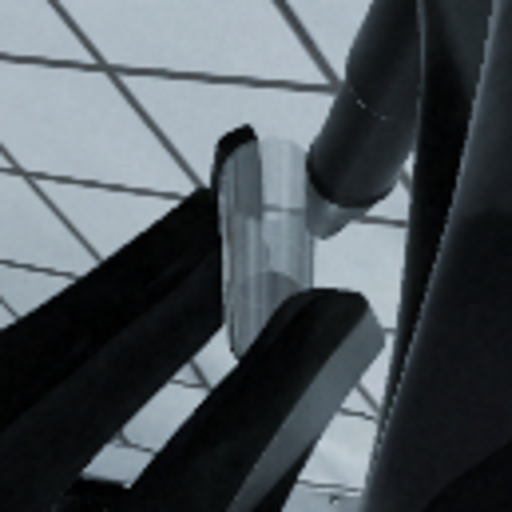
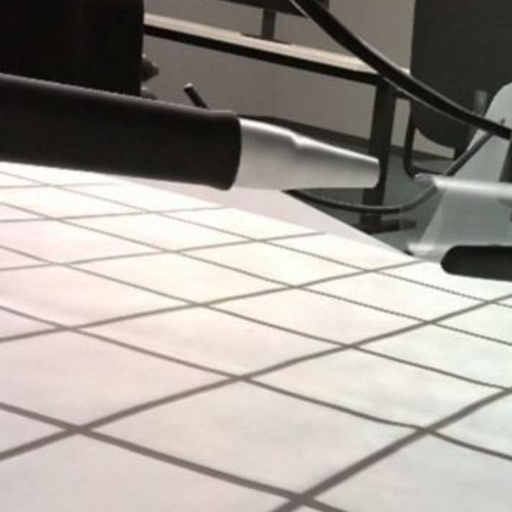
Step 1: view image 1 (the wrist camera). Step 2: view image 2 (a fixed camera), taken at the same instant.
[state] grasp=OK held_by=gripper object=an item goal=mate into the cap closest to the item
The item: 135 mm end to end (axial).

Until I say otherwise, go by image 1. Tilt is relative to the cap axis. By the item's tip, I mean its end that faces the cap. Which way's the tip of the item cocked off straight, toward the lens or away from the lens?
Away
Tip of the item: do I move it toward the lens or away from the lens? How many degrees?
Toward the lens, 5°
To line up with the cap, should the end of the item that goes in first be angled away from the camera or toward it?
toward
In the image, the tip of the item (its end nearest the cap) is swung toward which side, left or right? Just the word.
left
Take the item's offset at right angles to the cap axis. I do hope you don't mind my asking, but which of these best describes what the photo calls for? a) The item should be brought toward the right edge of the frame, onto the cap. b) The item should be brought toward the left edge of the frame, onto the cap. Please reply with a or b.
b
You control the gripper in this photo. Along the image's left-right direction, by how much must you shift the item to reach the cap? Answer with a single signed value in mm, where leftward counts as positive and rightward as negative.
+5 mm
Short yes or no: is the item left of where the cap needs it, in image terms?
No
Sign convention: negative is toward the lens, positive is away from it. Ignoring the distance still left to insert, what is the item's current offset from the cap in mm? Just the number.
-6
